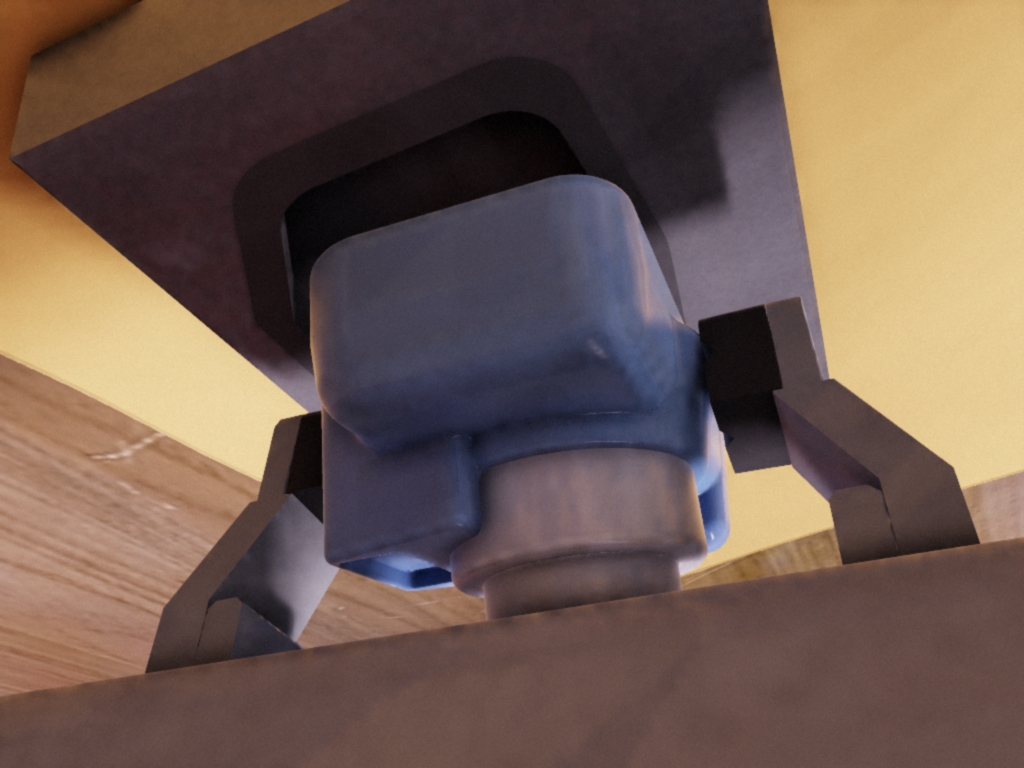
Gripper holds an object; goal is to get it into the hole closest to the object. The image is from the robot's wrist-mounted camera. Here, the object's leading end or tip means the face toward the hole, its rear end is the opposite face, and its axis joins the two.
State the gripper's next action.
Tilt the object's rear end 4.1° right and 9.9° toward the camera, pivoting on its leading end. Shift the object 5.7 mm left and 10.5 mm away from the camera. Then slide it straight in.
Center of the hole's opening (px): [490, 324]
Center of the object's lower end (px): [527, 337]
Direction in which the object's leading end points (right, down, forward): [-0.10, -0.91, 0.40]
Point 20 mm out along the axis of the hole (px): [506, 418]
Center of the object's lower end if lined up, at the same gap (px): [500, 380]
